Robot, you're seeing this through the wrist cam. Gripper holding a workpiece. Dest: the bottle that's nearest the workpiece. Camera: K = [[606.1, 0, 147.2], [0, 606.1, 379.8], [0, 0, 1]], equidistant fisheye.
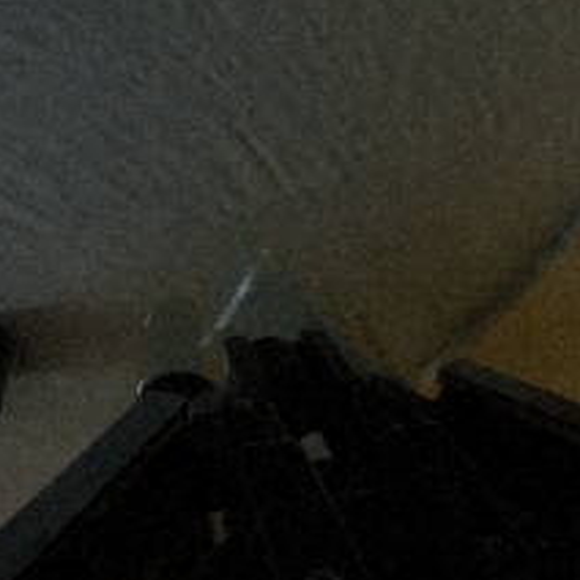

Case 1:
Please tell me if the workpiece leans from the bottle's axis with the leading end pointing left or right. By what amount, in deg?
2° left
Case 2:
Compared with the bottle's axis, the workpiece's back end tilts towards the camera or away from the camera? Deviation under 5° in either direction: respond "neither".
neither
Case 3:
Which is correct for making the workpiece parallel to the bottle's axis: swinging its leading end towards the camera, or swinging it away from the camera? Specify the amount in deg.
1° away
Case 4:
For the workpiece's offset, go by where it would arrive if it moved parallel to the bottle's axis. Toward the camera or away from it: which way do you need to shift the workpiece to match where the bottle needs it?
Toward
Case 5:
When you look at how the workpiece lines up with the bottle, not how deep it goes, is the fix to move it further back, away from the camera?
No
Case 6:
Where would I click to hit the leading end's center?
(267, 363)
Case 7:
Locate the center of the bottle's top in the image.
(258, 334)
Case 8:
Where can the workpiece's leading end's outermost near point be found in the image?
(259, 338)
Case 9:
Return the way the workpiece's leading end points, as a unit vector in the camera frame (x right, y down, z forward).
[-0.03, -0.56, 0.83]
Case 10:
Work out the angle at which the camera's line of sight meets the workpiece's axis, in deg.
35
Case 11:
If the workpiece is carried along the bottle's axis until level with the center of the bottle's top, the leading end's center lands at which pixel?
(261, 343)
